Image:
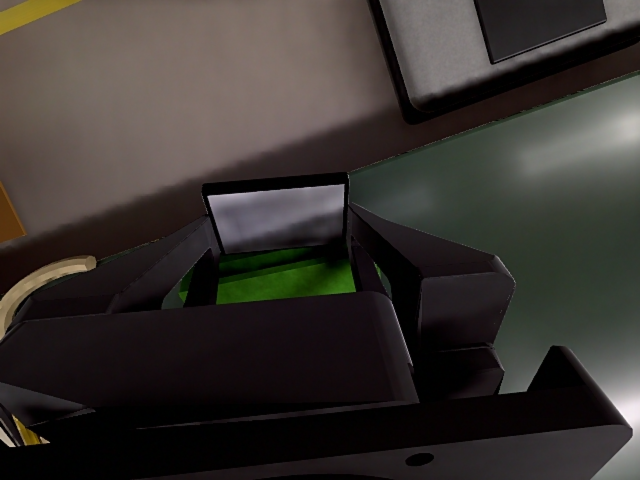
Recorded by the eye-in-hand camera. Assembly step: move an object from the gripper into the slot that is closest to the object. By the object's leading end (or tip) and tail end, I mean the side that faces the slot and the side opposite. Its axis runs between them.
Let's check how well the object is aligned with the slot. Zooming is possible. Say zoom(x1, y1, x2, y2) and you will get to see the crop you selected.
zoom(120, 90, 400, 370)
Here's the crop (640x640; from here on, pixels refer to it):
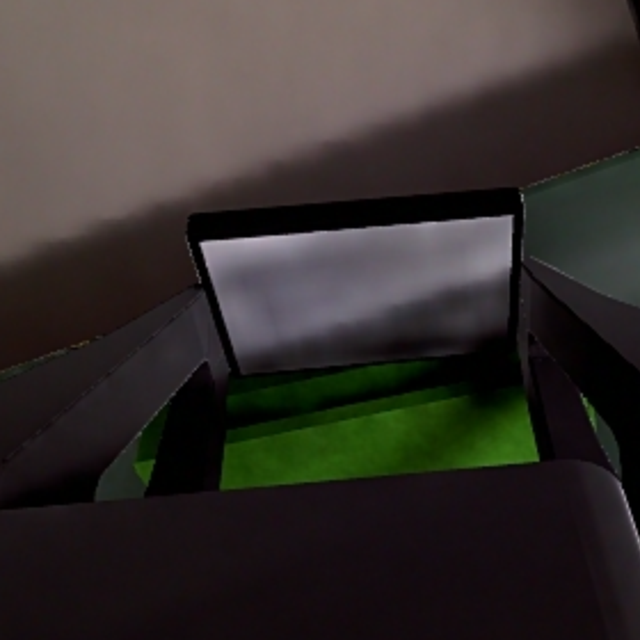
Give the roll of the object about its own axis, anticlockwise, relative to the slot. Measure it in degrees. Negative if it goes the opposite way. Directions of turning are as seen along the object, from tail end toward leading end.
0
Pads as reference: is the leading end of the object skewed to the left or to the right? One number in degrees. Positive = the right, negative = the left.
0
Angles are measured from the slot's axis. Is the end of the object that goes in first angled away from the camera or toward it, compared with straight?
away
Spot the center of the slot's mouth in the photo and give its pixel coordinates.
(333, 390)
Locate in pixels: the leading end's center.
(375, 355)
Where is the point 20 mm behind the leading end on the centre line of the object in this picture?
(364, 274)
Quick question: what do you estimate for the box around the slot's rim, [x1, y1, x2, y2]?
[188, 344, 480, 438]
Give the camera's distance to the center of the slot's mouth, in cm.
15.9 cm
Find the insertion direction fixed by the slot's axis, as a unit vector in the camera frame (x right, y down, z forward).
[0.19, 0.71, 0.68]
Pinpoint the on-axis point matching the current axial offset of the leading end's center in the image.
(325, 372)
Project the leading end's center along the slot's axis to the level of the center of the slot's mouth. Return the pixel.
(382, 374)
